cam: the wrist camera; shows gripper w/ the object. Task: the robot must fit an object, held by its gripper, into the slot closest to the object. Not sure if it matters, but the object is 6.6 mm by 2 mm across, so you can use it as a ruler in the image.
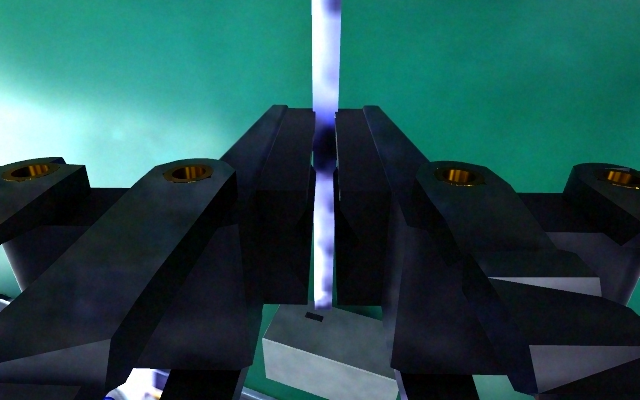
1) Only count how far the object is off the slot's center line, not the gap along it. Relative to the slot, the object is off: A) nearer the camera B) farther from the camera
A
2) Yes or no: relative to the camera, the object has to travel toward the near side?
No
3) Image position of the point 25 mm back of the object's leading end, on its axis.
[323, 262]
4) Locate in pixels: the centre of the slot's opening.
[314, 316]
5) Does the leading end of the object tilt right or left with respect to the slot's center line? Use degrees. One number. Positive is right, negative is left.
+1.4
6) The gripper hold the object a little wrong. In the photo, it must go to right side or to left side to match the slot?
Left side
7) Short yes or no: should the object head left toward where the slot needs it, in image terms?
Yes
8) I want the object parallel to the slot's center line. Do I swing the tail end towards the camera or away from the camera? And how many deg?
0.1° towards
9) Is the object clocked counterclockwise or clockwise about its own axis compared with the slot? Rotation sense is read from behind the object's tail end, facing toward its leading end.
Counterclockwise
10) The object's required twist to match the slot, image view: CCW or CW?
CW
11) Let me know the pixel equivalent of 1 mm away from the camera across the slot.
2.0
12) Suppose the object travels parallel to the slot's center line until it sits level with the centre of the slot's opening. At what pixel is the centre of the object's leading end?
[322, 324]
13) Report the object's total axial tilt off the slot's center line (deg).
1.4
